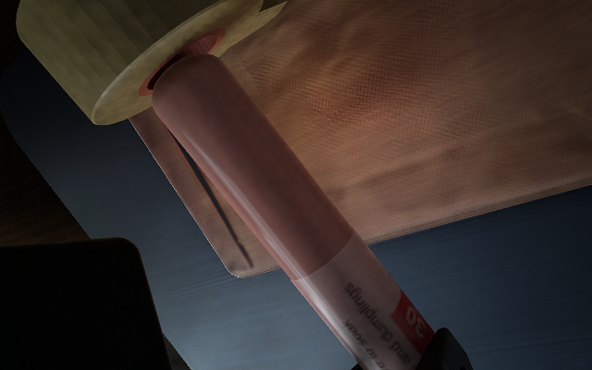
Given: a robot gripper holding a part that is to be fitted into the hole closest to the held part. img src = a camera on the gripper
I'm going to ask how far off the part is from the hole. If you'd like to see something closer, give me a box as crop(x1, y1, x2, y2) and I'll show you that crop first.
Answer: crop(80, 0, 440, 360)
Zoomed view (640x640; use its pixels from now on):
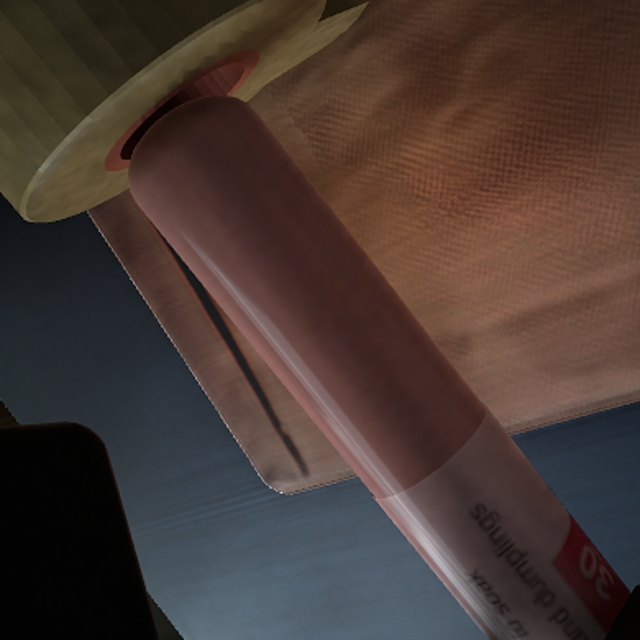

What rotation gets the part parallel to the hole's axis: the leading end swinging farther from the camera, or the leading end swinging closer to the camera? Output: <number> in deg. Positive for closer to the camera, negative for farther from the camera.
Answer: 5

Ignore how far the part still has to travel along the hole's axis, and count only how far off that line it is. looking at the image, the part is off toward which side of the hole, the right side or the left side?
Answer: the left side

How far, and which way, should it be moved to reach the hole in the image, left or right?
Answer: 3 mm right

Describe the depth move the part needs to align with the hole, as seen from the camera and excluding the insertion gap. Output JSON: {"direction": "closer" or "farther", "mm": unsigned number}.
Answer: {"direction": "farther", "mm": 8}
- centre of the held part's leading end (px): x=168, y=121
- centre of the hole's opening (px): x=183, y=112
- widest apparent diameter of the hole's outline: 154 px
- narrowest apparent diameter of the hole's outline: 35 px
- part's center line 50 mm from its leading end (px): x=330, y=325
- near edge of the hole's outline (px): x=172, y=96
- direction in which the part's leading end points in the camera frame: [-0.61, -0.78, -0.11]
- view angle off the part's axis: 73 degrees
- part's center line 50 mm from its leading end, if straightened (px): x=329, y=324
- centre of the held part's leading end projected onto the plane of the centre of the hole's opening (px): x=164, y=116
